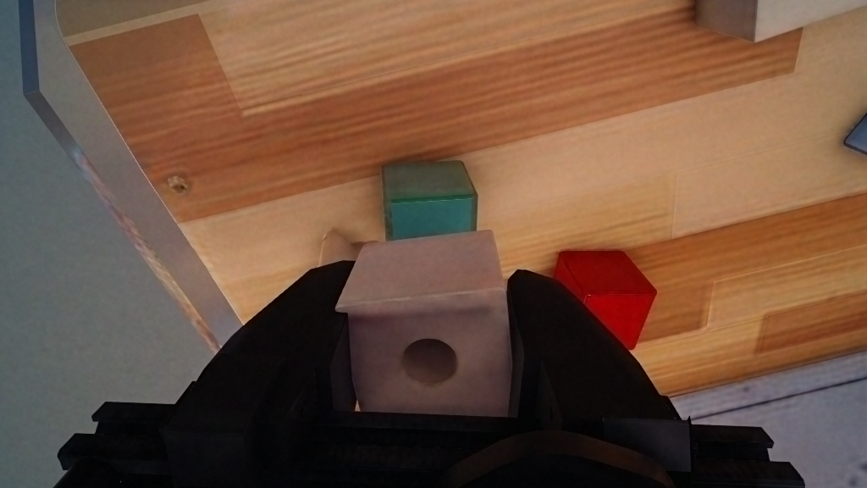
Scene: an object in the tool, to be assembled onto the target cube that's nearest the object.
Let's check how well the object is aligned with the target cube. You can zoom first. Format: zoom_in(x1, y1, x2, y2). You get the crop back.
zoom_in(190, 28, 650, 488)
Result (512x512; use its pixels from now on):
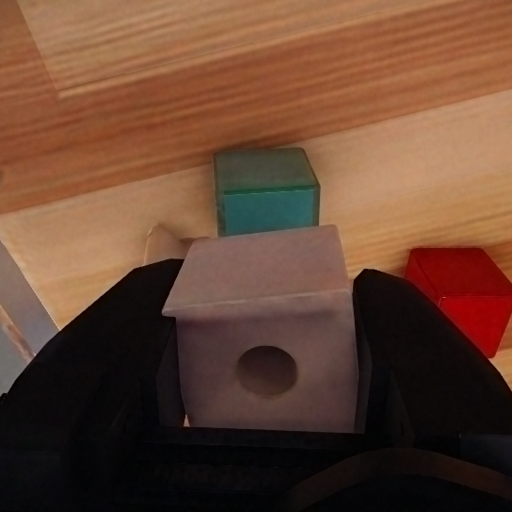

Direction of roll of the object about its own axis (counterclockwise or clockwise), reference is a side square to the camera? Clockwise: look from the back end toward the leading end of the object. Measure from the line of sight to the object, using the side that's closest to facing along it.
Counterclockwise

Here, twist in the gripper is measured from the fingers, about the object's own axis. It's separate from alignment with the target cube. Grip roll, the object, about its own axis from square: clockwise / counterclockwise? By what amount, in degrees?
9° counterclockwise

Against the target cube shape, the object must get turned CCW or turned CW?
CW

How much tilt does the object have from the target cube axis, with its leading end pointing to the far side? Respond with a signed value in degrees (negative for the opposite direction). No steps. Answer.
11

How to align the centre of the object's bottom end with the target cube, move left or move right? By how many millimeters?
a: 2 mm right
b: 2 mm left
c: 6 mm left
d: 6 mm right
a

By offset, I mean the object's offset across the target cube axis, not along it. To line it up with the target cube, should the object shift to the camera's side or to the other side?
the other side

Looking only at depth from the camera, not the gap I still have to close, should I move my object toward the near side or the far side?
Toward the far side.

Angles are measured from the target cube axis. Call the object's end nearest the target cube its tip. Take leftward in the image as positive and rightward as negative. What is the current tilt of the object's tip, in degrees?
-7°

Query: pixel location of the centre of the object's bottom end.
(272, 292)

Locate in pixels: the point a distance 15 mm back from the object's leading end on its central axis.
(270, 331)

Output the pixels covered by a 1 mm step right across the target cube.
3.5

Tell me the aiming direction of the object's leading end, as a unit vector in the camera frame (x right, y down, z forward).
[0.04, -0.40, 0.92]

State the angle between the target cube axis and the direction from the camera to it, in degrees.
33

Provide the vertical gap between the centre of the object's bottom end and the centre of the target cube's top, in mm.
38

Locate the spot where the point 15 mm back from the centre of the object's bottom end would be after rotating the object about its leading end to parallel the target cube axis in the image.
(282, 341)

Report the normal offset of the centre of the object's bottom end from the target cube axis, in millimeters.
10
